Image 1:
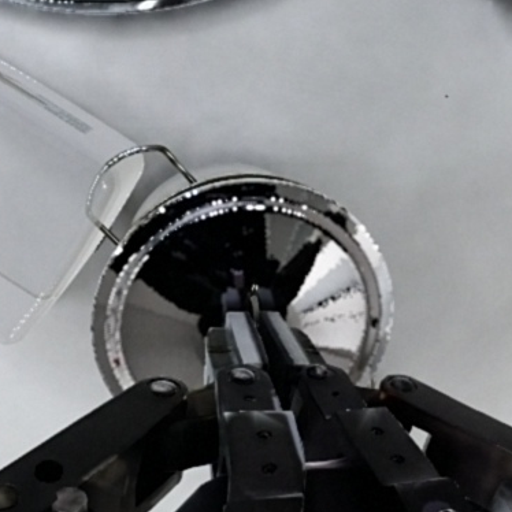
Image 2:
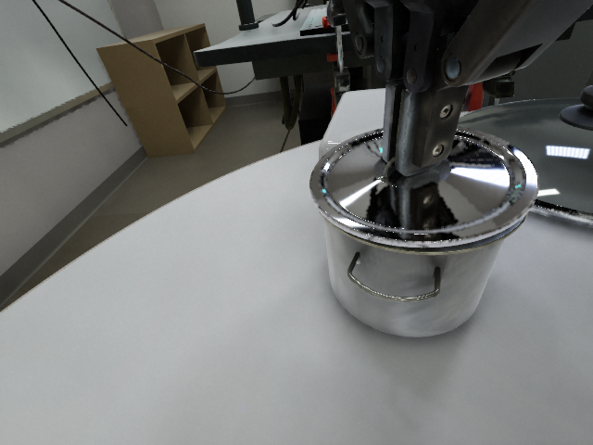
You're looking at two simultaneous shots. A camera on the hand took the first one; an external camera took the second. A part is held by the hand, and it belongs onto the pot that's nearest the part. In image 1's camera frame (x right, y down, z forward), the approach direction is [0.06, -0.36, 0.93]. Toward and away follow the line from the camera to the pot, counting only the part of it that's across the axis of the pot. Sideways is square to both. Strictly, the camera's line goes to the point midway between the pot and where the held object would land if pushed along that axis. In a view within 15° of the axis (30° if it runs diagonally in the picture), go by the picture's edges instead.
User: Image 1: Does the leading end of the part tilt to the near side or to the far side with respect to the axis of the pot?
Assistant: Near side
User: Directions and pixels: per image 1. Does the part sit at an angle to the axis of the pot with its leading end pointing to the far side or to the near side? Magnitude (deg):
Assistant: Near side, 4 deg
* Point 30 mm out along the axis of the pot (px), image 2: [417, 125]
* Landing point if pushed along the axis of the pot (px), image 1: [244, 323]
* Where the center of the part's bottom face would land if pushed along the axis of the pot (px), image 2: [409, 184]
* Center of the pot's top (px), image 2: [410, 183]
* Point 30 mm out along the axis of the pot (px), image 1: [258, 364]
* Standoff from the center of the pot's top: 5.8 mm
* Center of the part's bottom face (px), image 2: [410, 174]
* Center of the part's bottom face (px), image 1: [246, 331]
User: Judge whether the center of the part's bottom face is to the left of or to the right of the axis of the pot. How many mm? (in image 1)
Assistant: Left, 0.3 mm
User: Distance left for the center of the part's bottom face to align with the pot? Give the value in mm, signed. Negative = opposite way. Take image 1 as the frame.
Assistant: -0.3
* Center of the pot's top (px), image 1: [244, 322]
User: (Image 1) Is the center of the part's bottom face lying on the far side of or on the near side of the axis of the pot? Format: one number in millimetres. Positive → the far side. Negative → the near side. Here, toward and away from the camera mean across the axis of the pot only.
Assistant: 0.6
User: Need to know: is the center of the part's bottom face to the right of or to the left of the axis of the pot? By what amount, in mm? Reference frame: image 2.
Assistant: Left, 0.6 mm
